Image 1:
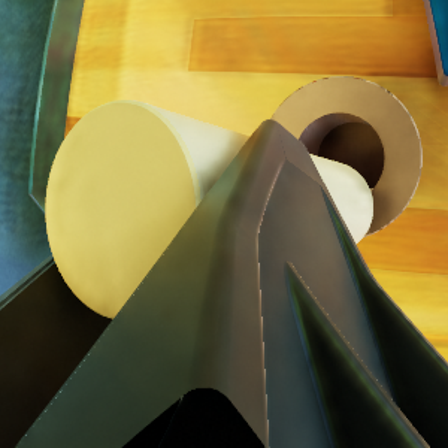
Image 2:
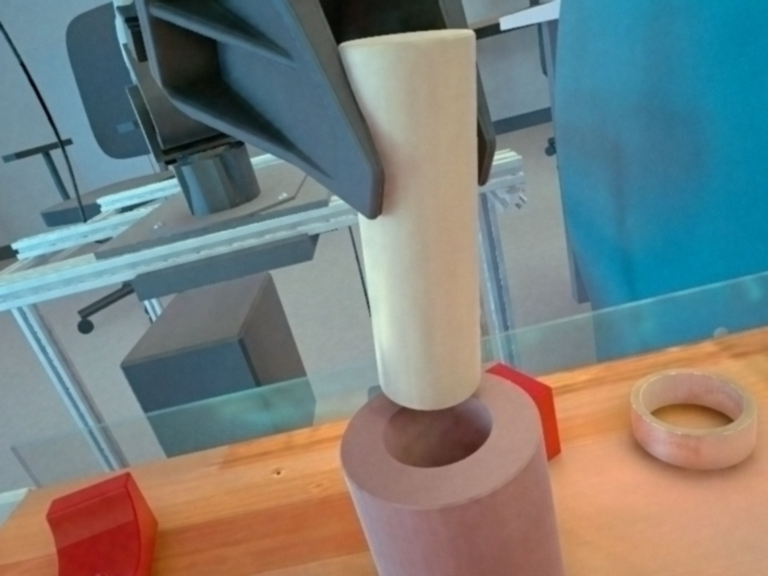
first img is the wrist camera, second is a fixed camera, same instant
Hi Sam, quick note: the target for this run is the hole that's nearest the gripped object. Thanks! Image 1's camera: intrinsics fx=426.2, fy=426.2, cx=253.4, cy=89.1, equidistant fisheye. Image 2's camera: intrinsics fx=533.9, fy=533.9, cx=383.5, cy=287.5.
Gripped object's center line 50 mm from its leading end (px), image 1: (252, 211)
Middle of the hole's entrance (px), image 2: (436, 427)
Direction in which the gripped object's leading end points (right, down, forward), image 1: [0.46, 0.24, 0.85]
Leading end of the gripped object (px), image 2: (429, 377)
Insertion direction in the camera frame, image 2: [0.24, 0.89, 0.39]
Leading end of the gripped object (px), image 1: (328, 208)
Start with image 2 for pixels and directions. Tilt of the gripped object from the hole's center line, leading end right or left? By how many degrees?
Left, 8 deg
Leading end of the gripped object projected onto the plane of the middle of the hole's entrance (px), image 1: (331, 206)
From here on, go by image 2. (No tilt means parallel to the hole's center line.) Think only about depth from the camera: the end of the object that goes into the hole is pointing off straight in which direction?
Away from the camera
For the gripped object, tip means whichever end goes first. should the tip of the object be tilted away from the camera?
no
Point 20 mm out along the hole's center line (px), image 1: (327, 159)
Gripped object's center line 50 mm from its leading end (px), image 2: (417, 213)
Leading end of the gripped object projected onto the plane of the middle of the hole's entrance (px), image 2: (433, 392)
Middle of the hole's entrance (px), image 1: (338, 158)
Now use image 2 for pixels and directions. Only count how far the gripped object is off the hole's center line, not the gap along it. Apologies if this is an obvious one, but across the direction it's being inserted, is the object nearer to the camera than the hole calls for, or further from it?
further
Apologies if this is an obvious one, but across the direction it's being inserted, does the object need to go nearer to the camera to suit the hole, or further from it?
nearer
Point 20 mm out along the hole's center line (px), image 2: (420, 363)
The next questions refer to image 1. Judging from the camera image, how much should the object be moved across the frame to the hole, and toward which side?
2 mm toward the right
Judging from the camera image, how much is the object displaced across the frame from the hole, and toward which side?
2 mm toward the left
